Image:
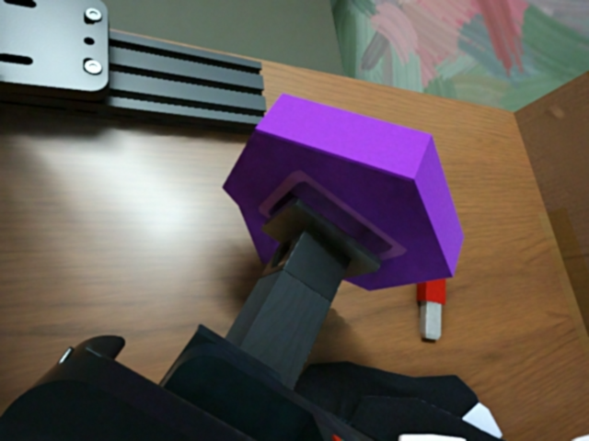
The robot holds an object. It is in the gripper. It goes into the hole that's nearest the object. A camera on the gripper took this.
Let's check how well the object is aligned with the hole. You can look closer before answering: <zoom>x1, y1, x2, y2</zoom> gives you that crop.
<zoom>210, 120, 490, 400</zoom>
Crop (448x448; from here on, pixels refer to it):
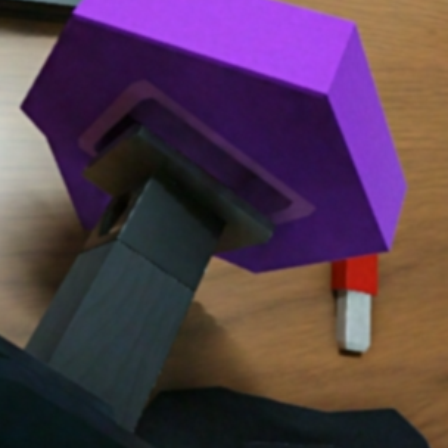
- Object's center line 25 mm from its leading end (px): [139, 260]
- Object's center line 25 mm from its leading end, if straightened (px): [139, 260]
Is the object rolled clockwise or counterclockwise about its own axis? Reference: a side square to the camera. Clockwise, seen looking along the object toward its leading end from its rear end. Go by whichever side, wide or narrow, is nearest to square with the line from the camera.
Clockwise
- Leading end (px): [175, 190]
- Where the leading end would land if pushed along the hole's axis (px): [180, 180]
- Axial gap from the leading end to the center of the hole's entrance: 3.9 mm
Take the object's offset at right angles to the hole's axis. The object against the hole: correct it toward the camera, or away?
toward the camera
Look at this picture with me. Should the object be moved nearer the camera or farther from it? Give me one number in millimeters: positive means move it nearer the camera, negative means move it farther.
+5.0 mm
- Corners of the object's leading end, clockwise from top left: [86, 163], [140, 118], [282, 223], [201, 245]
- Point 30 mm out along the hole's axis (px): [140, 258]
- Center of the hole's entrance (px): [184, 173]
